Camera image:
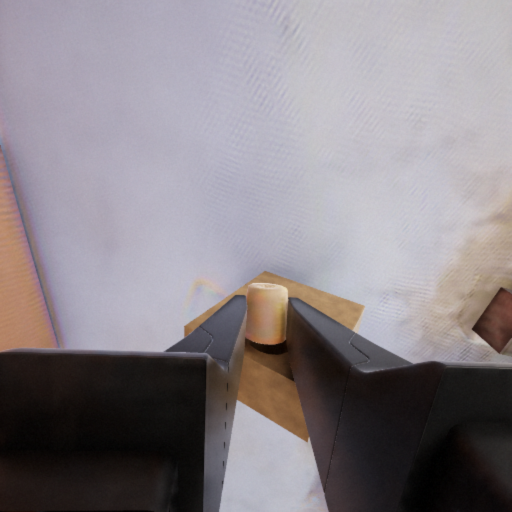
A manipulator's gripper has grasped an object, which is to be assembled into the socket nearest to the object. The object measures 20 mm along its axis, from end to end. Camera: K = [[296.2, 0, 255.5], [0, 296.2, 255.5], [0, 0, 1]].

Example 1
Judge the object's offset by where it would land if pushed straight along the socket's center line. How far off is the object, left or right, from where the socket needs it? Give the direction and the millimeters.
1.8 mm left

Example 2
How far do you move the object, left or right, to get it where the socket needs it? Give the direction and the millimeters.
1.8 mm right

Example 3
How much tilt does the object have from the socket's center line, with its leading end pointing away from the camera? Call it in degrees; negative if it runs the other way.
-14.0

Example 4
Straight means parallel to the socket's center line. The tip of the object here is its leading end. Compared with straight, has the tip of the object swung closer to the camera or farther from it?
closer

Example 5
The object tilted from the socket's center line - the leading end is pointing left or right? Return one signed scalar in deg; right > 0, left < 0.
2.7

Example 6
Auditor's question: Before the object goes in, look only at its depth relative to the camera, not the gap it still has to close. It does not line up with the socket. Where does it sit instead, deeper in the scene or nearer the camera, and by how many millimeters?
Nearer the camera, 2.9 mm

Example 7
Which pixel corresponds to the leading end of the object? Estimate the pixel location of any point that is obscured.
(263, 337)

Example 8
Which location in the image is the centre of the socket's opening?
(268, 341)

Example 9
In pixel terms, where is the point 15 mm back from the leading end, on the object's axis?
(266, 298)

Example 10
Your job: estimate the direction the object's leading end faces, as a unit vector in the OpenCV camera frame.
[-0.06, 0.98, 0.17]

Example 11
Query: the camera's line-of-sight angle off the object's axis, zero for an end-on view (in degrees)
65.3°

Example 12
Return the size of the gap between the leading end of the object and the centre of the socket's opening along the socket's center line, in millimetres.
4.3 mm

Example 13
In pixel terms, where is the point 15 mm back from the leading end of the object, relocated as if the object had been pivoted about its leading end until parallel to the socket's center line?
(268, 303)

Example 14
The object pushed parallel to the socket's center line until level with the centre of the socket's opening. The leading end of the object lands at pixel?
(262, 346)

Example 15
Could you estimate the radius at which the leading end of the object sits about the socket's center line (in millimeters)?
3.5 mm
